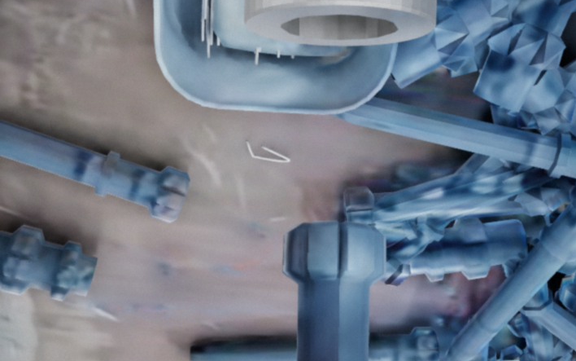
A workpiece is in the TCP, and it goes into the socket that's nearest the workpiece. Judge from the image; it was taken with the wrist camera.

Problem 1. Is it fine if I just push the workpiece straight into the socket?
No. Swing the workpiece's back end 15° away from the camera, pivoting on its leading end. Then push it straight in.
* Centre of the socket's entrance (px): (339, 28)
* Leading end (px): (335, 228)
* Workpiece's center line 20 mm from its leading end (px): (332, 345)
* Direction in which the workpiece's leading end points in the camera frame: [0.03, -0.97, 0.25]
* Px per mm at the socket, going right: 5.7
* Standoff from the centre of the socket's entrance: 35.2 mm
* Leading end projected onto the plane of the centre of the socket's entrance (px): (339, 28)
